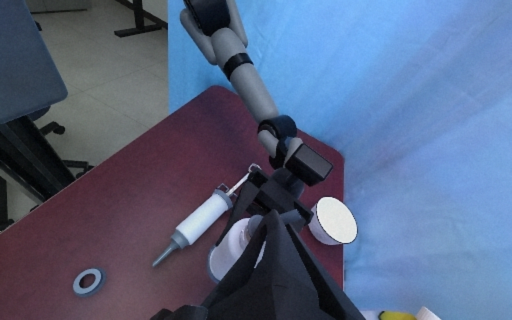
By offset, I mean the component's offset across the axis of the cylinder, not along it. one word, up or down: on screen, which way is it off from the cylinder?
up
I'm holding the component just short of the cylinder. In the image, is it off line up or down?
up
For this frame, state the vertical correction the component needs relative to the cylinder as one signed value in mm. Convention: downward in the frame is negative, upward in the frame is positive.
-3.0 mm
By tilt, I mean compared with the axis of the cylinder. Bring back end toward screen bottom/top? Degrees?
Toward screen top, 4°
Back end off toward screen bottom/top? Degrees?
Toward screen bottom, 4°
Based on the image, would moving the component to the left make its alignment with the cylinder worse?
Yes
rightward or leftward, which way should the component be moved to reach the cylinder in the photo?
rightward
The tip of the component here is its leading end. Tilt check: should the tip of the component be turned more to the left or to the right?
right
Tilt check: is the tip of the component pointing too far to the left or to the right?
left
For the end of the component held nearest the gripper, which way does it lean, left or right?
right
